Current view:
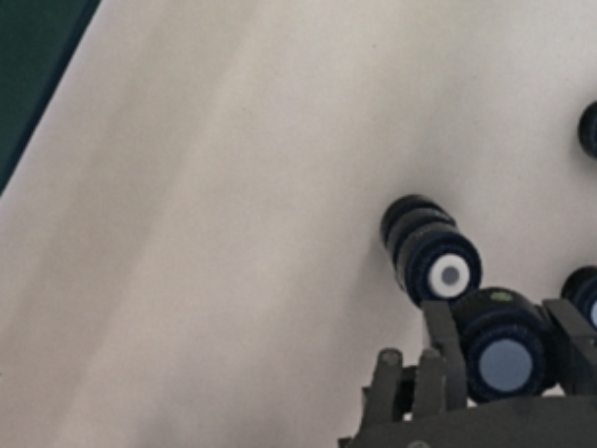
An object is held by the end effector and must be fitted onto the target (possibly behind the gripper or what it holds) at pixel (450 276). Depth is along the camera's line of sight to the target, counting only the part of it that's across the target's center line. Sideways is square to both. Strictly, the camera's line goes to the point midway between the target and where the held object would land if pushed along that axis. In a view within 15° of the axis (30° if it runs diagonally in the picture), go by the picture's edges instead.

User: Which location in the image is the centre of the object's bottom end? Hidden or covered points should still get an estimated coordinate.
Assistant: x=497, y=335
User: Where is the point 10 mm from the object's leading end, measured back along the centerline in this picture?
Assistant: x=506, y=359
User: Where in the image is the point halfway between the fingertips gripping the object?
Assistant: x=498, y=337
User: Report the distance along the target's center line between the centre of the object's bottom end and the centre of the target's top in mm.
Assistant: 37 mm
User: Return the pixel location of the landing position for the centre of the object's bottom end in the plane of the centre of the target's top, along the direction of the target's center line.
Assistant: x=450, y=277
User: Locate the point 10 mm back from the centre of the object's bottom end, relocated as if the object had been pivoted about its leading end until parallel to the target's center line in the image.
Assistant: x=513, y=356
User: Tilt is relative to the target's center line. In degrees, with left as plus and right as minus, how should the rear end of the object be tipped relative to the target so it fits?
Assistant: -12°
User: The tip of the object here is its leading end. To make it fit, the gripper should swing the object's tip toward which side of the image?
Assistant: Left
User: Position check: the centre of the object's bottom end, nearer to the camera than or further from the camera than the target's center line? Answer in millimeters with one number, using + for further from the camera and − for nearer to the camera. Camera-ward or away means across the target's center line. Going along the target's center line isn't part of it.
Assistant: 0
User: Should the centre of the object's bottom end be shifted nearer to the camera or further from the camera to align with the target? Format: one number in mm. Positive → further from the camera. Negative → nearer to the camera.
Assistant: 0
